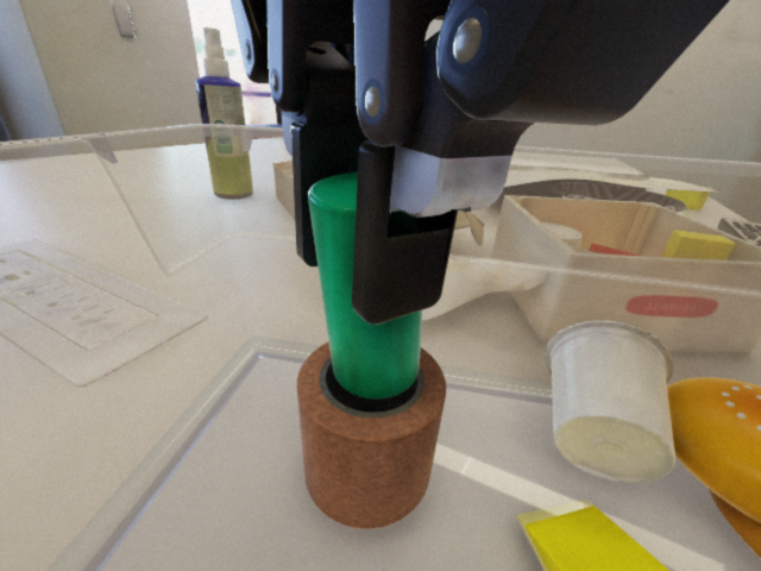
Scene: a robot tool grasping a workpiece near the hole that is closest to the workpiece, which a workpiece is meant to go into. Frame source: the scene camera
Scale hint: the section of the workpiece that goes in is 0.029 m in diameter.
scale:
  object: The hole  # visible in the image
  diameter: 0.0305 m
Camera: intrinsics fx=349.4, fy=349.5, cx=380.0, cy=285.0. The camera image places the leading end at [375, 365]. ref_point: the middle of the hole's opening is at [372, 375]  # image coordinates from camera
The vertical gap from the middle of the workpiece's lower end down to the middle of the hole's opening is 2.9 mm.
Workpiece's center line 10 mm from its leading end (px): [375, 342]
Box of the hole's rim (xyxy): [325, 346, 418, 412]
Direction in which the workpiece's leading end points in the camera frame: [0.01, 0.84, 0.55]
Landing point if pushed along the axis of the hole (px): [375, 372]

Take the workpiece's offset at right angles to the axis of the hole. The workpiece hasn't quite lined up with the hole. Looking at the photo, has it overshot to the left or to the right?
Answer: It has overshot to the right.

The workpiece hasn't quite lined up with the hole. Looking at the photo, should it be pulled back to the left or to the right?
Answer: It should be pulled back to the left.

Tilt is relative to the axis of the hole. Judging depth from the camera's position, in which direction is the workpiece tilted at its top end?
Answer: Toward the camera's position

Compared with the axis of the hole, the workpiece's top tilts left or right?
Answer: Left

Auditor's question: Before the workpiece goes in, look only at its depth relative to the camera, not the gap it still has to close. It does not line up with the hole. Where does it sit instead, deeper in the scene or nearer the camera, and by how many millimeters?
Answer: Deeper in the scene, 1.8 mm

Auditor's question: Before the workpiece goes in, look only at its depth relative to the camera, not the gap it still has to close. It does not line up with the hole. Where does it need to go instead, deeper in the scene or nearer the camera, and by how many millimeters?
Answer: Nearer the camera, 1.8 mm
